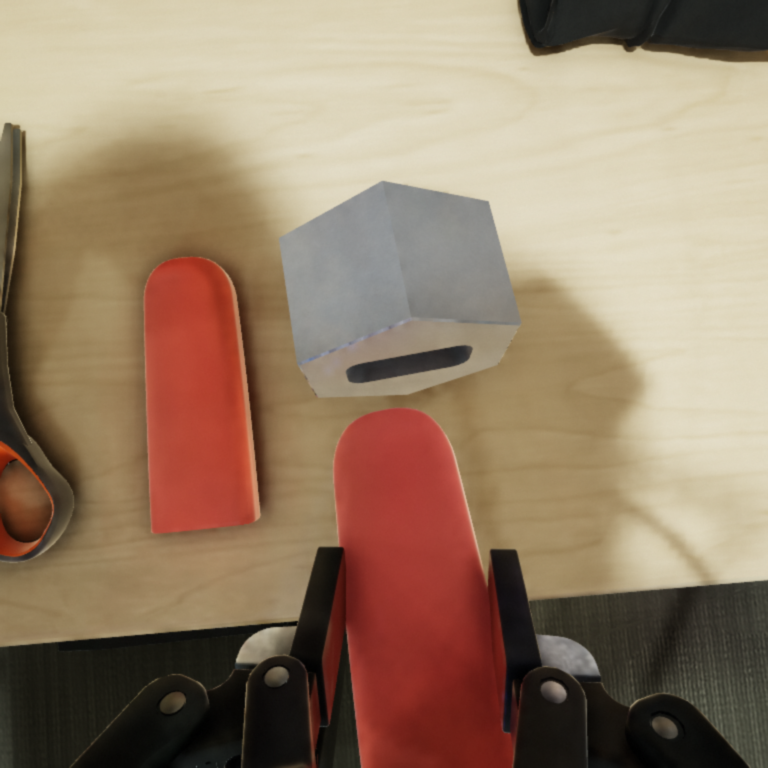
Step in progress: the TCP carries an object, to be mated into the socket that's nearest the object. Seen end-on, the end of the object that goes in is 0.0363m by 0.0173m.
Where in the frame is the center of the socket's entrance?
(409, 365)
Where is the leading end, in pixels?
(385, 412)
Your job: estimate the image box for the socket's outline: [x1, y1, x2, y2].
[343, 342, 475, 385]
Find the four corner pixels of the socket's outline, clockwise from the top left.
(343, 366), (475, 342), (467, 363), (349, 385)
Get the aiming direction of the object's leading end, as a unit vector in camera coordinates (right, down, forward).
[-0.16, -0.95, 0.25]
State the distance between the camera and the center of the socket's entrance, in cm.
17.0 cm
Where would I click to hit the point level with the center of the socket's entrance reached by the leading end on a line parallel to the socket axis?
(378, 372)
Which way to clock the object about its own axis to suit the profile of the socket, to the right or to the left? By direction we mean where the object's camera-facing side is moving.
right
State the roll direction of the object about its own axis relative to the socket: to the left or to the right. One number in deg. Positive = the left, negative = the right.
10
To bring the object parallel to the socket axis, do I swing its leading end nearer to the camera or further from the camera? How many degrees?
further, 1°
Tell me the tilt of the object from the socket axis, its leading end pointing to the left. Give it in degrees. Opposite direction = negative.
-1
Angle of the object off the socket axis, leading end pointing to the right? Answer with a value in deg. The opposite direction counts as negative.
1
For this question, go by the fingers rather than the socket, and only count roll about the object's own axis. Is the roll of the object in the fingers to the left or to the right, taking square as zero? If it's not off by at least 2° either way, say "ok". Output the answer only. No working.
left
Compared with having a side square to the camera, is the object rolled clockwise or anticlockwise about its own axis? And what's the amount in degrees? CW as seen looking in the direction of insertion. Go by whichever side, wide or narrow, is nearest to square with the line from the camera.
anticlockwise, 9°
